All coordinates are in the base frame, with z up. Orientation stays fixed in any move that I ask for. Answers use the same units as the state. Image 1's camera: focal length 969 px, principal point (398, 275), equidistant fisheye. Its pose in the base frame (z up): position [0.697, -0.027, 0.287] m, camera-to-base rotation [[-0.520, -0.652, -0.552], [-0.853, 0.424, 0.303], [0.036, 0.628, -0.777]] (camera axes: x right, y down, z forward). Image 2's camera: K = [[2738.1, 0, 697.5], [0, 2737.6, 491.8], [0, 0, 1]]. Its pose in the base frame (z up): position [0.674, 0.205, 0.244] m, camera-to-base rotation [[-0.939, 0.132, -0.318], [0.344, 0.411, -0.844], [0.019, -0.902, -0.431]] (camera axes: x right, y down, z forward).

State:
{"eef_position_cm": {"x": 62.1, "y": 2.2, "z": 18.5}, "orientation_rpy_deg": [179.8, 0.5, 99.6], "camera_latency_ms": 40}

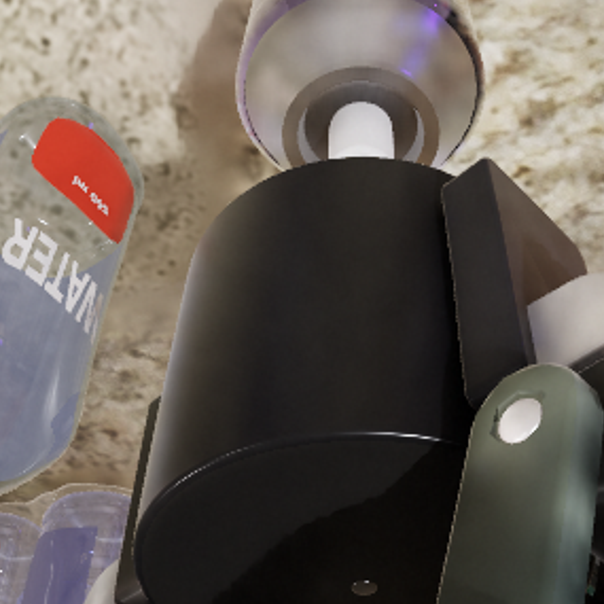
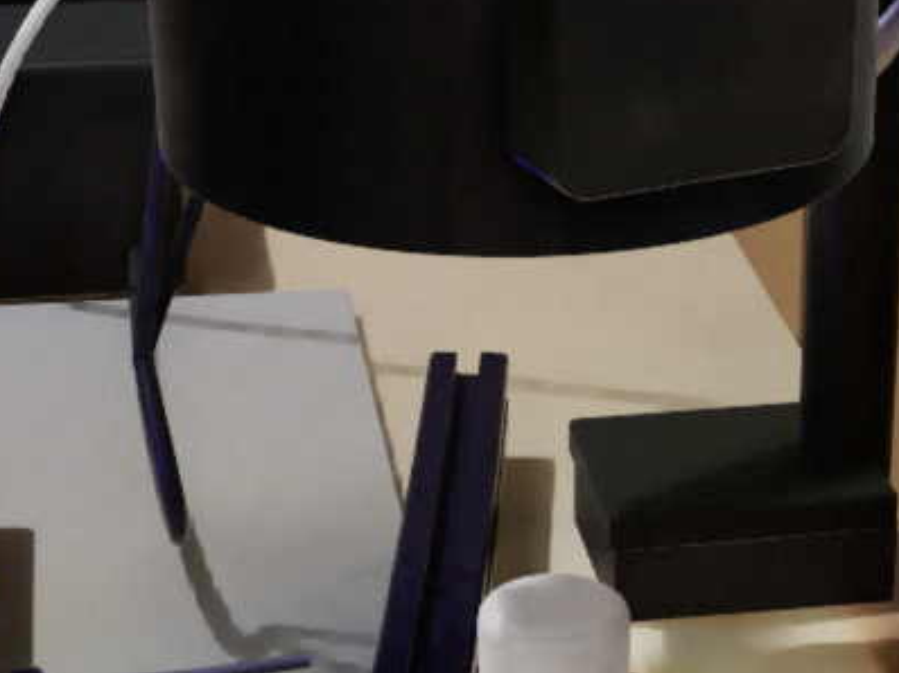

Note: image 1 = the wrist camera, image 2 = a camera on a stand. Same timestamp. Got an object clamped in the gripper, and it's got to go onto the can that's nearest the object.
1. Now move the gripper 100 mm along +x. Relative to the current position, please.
{"x": 10.0, "y": 0.0, "z": 0.0}
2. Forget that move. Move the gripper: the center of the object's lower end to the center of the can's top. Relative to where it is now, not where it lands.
{"x": -0.2, "y": 0.2, "z": -3.8}
